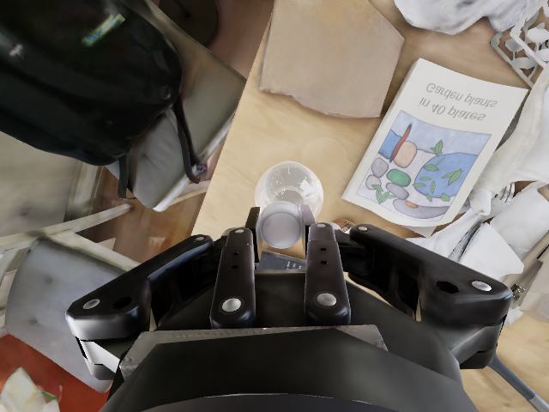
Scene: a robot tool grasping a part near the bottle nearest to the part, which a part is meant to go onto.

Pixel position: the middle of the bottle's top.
(288, 203)
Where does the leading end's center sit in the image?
(281, 221)
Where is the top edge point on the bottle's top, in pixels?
(288, 185)
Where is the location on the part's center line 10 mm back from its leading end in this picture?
(281, 228)
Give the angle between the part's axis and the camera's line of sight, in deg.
25°
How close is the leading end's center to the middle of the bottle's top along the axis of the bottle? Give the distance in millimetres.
Unclear from nearly end-on: probably 18 to 38 mm. A side view would settle it.
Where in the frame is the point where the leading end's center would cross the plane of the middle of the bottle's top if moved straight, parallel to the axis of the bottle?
(282, 211)
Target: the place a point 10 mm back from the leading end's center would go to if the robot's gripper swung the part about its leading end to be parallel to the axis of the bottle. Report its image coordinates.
(280, 225)
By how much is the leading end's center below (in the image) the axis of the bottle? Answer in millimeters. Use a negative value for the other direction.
6.4
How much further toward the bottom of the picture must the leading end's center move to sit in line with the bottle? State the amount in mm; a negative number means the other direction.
-6.4
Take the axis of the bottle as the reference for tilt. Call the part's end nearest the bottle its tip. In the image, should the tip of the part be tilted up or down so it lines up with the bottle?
down
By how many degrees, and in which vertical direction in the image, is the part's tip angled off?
10° up
